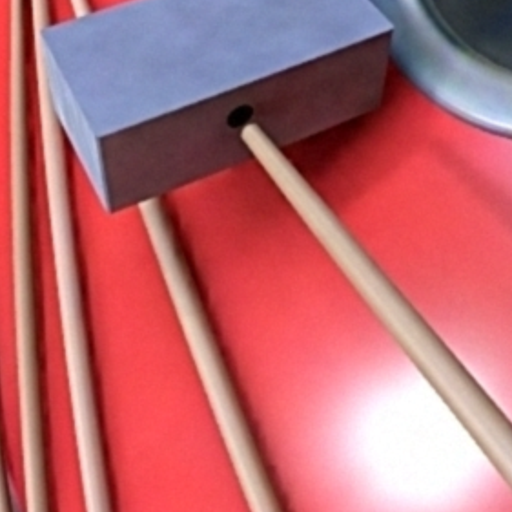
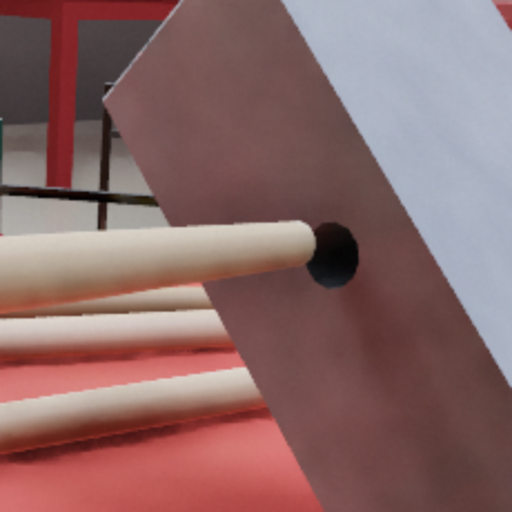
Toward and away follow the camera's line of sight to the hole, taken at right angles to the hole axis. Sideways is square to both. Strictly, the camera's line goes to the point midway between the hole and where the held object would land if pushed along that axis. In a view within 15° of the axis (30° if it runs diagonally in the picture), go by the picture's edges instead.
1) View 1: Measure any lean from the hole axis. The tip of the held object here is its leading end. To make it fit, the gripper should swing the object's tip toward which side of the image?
Right

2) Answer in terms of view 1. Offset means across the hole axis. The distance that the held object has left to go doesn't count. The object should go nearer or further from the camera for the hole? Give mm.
Further, 2 mm.

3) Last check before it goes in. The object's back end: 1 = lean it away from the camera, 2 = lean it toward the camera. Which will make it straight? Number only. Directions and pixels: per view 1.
1

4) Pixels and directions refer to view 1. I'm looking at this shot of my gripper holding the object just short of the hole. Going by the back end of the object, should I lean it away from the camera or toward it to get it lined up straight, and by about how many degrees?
Away from the camera, 5°

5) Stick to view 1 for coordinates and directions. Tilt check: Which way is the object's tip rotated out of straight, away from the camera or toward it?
The tip is rotated 5° away from the camera.
